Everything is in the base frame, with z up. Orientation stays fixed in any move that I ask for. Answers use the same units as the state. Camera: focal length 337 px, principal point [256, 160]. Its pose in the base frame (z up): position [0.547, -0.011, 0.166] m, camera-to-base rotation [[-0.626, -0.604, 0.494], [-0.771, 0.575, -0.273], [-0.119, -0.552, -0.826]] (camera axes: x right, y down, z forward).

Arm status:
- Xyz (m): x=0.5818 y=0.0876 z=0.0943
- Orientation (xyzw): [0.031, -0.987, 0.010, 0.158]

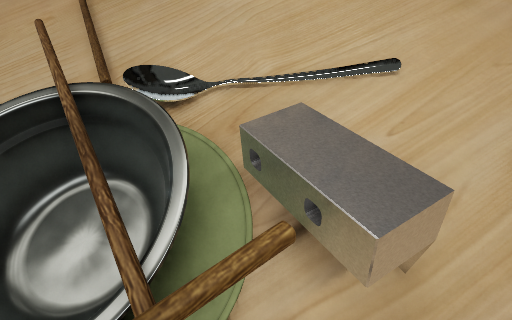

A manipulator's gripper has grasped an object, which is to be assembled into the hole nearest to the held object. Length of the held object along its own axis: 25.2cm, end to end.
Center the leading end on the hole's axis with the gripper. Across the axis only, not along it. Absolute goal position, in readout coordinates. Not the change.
x=0.5839 y=0.0875 z=0.0934
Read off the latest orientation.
[0.031, -0.987, 0.010, 0.158]
